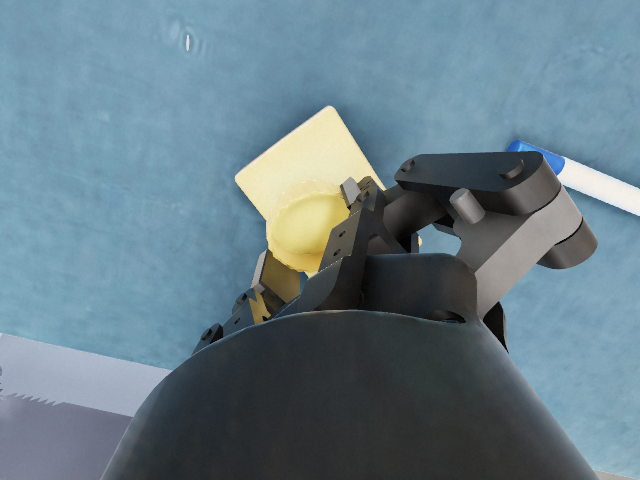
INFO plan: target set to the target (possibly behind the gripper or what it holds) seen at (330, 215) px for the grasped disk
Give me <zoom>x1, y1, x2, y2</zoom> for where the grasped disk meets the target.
<zoom>140, 0, 530, 390</zoom>
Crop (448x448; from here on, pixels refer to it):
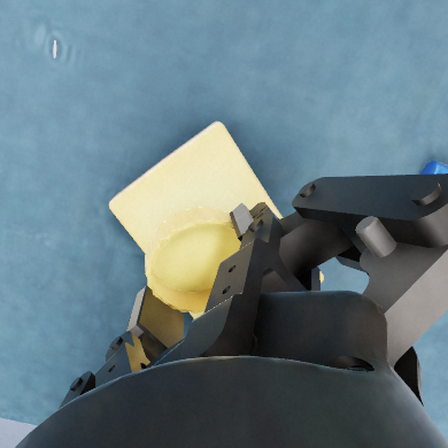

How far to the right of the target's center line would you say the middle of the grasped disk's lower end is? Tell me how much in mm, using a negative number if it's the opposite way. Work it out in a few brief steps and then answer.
Leading end at (197, 252), target at (218, 247)
Gap along the axis ≈ 29.9 mm
Pushed straight on, it lands at (197, 233)
Its miss has a component of 19.9 px to the left
Scale that way ≈ 1.99 px/mm
Offset = 19.9 / 1.99 = 10.0 mm
=> -10.0

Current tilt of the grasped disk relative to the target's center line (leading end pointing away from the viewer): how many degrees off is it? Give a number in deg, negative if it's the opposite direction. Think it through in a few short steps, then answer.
If it were straight, the grasped disk would be seen about 18° from end-on
It's seen about 35° from end-on
Its back end leans 35 - 18 = 17° away from the viewer, so its leading end points toward the viewer
=> -17

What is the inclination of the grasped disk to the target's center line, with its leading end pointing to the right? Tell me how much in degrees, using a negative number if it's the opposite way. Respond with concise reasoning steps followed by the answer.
Leading end at (197, 252)
10 mm back along its center line: (202, 265)
If it were straight, that would be at (197, 259)
The difference has a component of 4.3 px to the right
At about 2.41 px/mm, that's 4.3 / 2.41 = 1.8 mm
Its back end leans asin(1.8 / 10) = 10° that way, so its leading end points to the left
=> -10

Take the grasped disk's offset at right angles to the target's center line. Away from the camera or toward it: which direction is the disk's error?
Toward the camera.

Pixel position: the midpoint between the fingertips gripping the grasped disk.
(205, 268)

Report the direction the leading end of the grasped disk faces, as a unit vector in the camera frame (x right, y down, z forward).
[-0.22, -0.58, 0.79]
